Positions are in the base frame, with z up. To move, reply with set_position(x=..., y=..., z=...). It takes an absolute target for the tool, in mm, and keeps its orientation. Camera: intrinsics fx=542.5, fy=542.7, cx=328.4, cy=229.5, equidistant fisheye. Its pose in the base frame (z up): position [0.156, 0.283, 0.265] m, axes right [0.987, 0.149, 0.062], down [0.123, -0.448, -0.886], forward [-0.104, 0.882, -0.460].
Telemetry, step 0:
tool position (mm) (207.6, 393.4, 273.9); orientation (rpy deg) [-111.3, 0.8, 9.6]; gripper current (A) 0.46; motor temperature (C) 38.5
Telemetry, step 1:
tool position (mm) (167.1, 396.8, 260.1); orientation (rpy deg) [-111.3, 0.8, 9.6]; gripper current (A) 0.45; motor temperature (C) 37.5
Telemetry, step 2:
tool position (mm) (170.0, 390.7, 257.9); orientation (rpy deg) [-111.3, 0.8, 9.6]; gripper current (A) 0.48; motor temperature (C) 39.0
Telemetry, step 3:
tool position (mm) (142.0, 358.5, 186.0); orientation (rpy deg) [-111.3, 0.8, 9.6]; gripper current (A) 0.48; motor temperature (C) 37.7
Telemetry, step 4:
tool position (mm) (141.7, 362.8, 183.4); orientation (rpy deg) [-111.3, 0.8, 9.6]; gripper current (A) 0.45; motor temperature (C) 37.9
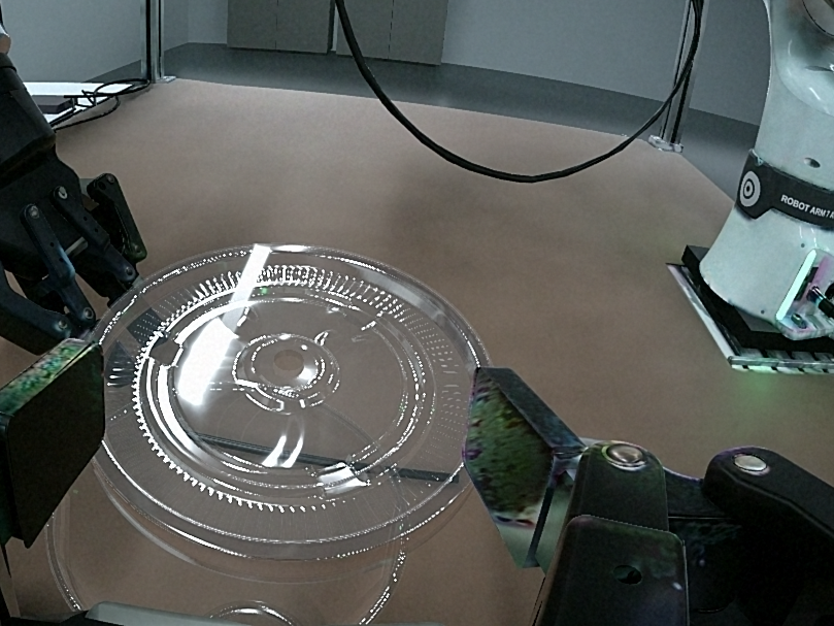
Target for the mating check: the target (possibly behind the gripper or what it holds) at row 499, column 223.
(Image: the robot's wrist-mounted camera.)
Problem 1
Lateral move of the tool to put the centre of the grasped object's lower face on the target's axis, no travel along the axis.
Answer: set_position(x=128.8, y=344.4, z=183.4)
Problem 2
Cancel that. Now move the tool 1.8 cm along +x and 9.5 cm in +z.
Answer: set_position(x=159.7, y=362.8, z=278.4)
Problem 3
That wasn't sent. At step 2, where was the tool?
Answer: (170.0, 390.7, 257.9)
